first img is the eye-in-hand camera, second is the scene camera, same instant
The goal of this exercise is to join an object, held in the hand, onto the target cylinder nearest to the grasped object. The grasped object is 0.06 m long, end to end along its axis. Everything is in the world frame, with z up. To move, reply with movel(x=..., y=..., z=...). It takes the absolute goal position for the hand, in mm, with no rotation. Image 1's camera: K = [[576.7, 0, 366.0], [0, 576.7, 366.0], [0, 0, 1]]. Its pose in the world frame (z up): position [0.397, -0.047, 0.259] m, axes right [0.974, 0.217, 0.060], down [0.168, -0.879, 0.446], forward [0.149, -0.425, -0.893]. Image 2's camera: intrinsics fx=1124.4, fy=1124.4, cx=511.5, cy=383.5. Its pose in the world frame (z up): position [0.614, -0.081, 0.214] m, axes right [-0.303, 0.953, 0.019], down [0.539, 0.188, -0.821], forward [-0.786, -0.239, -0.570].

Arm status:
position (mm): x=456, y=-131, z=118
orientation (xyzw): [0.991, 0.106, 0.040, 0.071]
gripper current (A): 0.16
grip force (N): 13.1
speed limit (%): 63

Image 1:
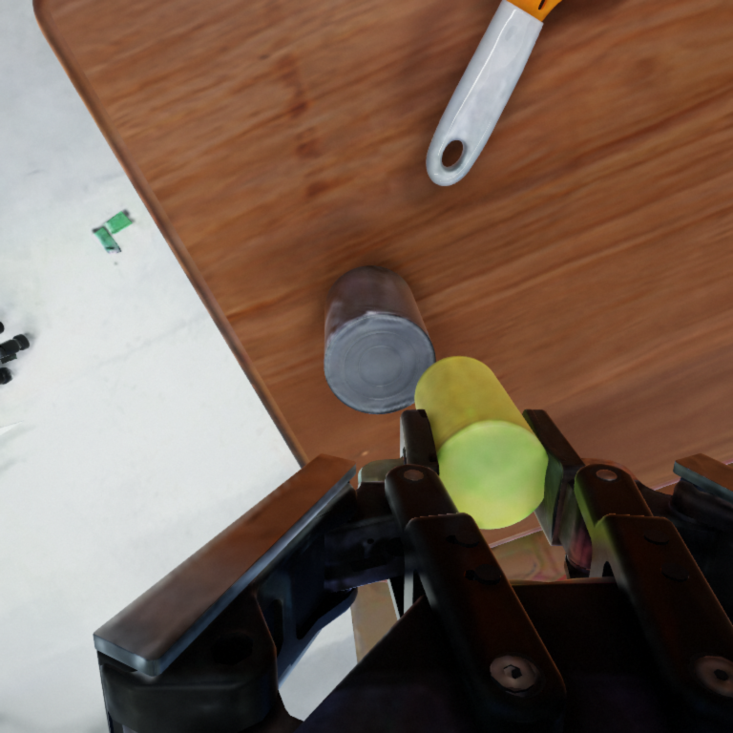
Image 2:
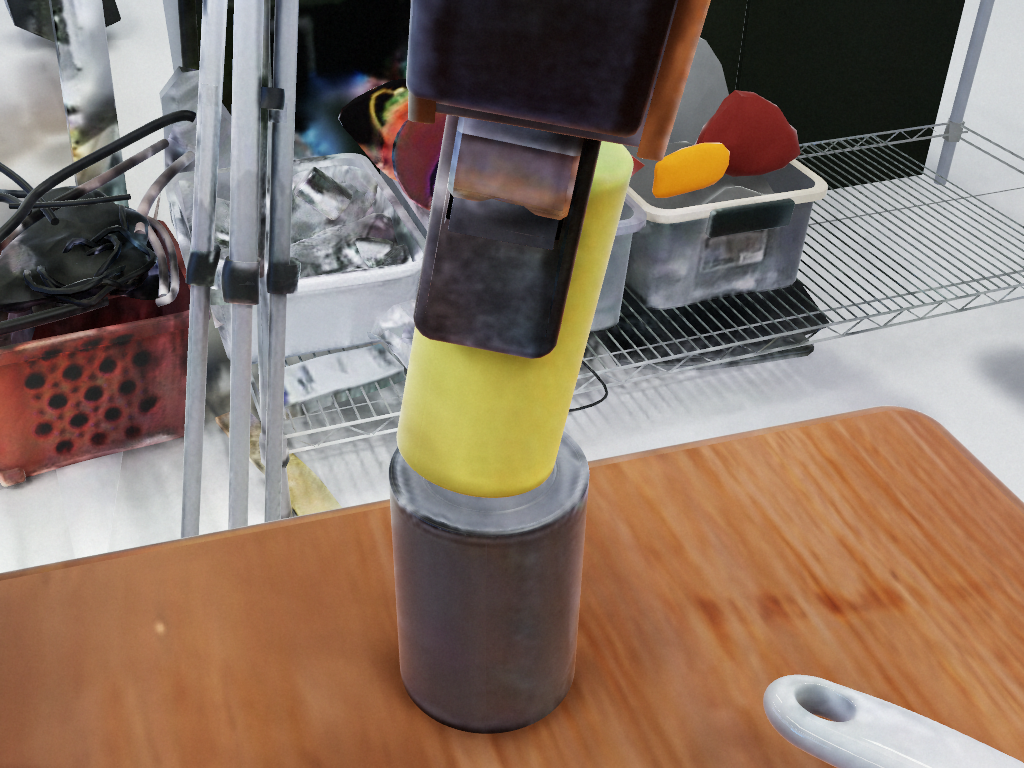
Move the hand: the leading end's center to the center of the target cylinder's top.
movel(x=432, y=-136, z=94)
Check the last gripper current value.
0.16 A
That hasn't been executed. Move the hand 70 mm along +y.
movel(x=456, y=-61, z=118)
